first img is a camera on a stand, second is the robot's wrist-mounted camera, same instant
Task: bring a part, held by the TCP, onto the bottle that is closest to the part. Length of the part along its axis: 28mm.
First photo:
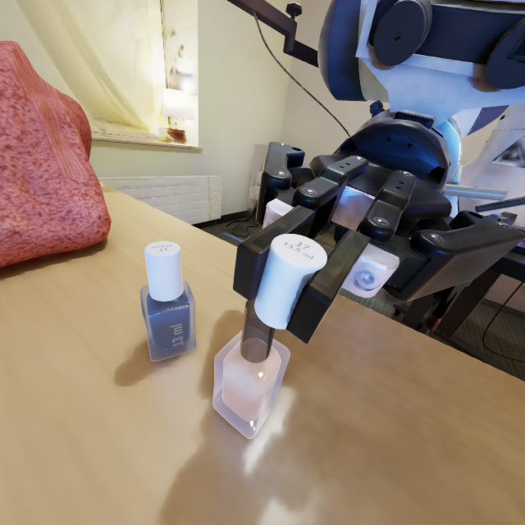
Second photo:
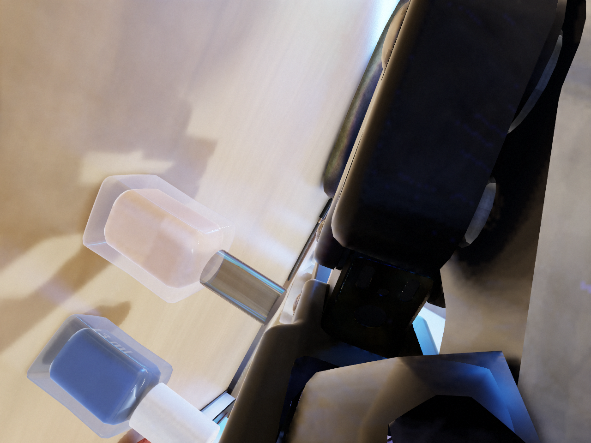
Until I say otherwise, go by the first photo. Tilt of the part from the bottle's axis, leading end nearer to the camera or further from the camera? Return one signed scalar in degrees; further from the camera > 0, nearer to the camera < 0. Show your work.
Leading end at [277, 308]
20 mm back along its center line: [292, 268]
If it were straight, that would be at [288, 261]
The difference has a component of 4.8 px nearer to the camera
At about 1.49 px/mm, that's 4.8 / 1.49 = 3.2 mm
Its back end leans asin(3.2 / 20) = 9° that way, so its leading end points further from the camera
Final answer: +9
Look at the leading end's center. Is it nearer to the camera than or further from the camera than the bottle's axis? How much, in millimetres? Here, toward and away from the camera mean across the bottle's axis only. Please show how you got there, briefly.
The first photo: leading end at [277, 308], bottle at [262, 305]
The second photo: leading end at [289, 295], bottle at [276, 307]
Let g be the gap along the axis, d the offset away from the first photo's camera, and s the offset to the right in the first photo
s ≈ 5.6 mm
In the first photo it looks -0.2 mm out along the axis: 0.77 g + 0.64 d - 0.03 s = -0.2
In the second photo it looks 1.6 mm out along the axis: 0.99 g - 0.08 d - 0.1 s = 1.6
Solving: g = 2.0 mm, d = -2.4 mm
Final answer: 2.4 mm nearer
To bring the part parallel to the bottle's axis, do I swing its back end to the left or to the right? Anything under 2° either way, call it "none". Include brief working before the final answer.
Leading end at [277, 308]
20 mm back along its center line: [292, 268]
If it were straight, that would be at [288, 261]
The difference has a component of 5.3 px to the right
At about 3.2 px/mm, that's 5.3 / 3.2 = 1.7 mm
Its back end leans asin(1.7 / 20) = 5° that way, so its leading end points to the left
Final answer: Left
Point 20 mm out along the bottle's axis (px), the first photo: [270, 260]
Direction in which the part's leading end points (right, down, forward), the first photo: [-0.19, 0.76, 0.62]
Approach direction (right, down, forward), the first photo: [-0.14, 0.87, 0.48]
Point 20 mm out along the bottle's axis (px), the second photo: [330, 342]
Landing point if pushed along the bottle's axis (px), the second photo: [284, 291]
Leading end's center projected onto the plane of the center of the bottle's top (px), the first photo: [276, 313]
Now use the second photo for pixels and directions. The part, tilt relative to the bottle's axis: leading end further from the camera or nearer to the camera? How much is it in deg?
2° nearer
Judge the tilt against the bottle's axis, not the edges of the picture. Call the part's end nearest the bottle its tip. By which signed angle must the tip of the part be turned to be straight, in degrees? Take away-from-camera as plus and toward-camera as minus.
+2°
